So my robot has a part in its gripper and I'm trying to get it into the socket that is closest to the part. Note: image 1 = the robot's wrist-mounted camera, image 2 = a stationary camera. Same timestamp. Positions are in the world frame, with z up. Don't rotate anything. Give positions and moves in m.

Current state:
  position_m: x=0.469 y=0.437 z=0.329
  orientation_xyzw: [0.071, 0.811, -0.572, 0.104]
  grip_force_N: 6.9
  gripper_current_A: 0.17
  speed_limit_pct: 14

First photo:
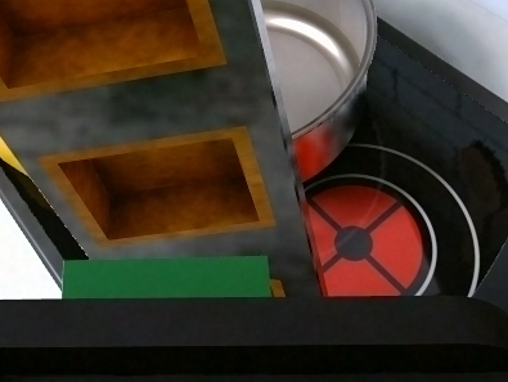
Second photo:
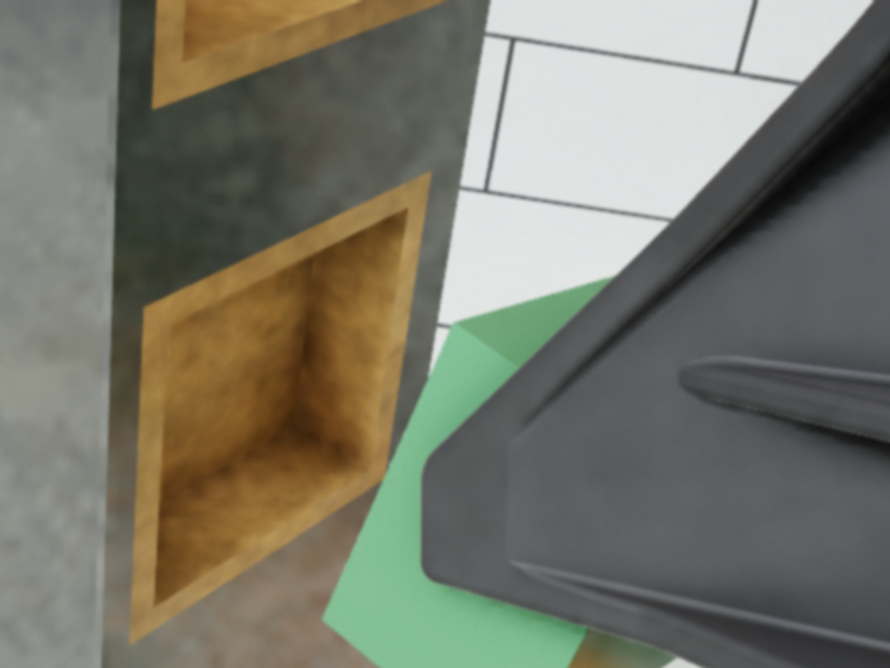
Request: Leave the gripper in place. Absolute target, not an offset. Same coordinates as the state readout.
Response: x=0.469 y=0.437 z=0.329
